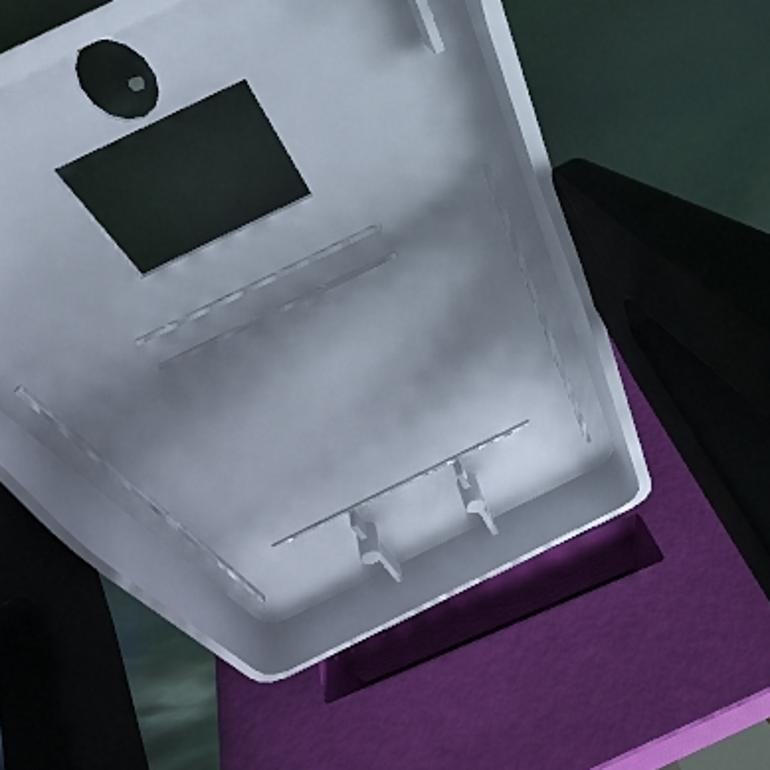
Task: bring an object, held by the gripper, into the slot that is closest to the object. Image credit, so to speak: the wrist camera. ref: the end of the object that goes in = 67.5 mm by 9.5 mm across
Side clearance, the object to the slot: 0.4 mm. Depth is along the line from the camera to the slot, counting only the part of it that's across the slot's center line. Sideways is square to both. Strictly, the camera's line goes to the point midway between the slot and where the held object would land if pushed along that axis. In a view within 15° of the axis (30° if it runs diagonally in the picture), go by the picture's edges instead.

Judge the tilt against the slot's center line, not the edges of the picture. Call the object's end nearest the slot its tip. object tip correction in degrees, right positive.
-6

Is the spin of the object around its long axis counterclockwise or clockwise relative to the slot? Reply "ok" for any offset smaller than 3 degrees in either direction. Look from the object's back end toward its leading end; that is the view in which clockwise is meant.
ok

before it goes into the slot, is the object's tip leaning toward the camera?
yes

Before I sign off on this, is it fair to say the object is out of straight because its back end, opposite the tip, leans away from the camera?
Yes

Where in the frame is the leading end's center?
(453, 567)

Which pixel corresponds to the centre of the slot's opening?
(490, 603)

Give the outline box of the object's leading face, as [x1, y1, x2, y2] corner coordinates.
[268, 456, 651, 688]

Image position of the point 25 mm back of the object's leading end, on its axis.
(388, 478)

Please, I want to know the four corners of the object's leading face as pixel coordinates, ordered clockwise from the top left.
(268, 630), (622, 456), (651, 500), (269, 688)

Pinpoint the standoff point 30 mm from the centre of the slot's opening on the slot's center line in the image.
(463, 542)

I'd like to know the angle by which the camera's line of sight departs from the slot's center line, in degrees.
19

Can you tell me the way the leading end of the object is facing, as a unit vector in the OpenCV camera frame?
[0.35, 0.73, 0.59]

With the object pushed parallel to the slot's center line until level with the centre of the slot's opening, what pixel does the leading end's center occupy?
(477, 614)

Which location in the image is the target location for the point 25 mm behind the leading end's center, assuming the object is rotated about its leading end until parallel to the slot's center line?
(418, 499)

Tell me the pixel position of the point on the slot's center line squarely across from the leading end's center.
(469, 555)
